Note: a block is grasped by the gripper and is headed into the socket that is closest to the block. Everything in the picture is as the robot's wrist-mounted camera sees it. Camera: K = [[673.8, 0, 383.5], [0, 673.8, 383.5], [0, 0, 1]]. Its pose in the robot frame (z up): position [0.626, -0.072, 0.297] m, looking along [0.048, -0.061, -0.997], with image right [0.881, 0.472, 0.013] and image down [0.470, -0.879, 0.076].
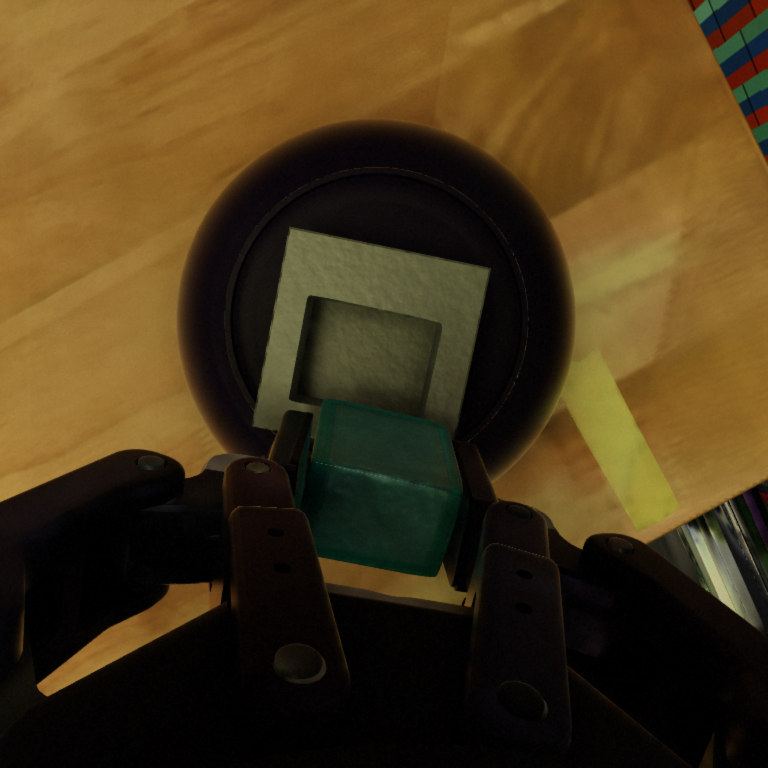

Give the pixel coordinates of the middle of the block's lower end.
[375, 451]

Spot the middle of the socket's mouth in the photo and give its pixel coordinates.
[365, 361]

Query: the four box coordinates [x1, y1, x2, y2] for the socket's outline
[287, 294, 443, 427]

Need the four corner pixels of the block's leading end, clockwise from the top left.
[324, 395], [447, 422], [423, 504], [304, 480]

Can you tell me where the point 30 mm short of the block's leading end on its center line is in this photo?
[377, 510]

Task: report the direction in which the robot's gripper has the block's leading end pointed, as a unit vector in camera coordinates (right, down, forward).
[-0.02, -0.34, 0.94]

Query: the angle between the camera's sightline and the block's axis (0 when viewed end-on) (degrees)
26°

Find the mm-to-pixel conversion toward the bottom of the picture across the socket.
3.5

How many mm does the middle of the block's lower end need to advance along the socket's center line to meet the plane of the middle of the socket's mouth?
Unclear from nearly end-on: probably 11 to 31 mm. A look from the side would settle it.

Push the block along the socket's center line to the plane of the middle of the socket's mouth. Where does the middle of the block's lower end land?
[375, 441]

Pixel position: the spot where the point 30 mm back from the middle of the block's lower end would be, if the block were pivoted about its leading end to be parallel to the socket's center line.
[375, 475]

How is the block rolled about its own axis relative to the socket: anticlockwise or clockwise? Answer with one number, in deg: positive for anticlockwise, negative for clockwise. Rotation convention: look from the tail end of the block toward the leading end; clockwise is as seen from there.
-2

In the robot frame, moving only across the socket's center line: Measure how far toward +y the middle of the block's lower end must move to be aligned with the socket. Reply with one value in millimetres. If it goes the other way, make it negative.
19.1

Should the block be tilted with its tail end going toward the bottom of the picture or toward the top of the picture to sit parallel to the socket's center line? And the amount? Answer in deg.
Up, 16°

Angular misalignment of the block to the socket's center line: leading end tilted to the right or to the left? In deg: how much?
Left, 1°

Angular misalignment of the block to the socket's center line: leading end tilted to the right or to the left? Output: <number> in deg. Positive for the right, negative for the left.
-1

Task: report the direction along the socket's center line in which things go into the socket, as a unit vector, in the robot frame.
[0.00, 0.00, -1.00]

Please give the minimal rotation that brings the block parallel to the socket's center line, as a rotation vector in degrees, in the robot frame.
[-13, -8, 0]

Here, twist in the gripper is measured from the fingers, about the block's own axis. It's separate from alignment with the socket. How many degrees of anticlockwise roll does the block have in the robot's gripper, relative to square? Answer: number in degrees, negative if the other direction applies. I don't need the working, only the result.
-2

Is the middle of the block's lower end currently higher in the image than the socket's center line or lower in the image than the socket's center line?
Lower

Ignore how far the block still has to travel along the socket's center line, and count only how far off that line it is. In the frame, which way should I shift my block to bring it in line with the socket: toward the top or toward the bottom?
top

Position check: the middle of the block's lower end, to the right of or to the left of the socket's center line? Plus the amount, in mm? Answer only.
Right, 2.8 mm

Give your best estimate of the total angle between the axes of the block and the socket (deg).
16°
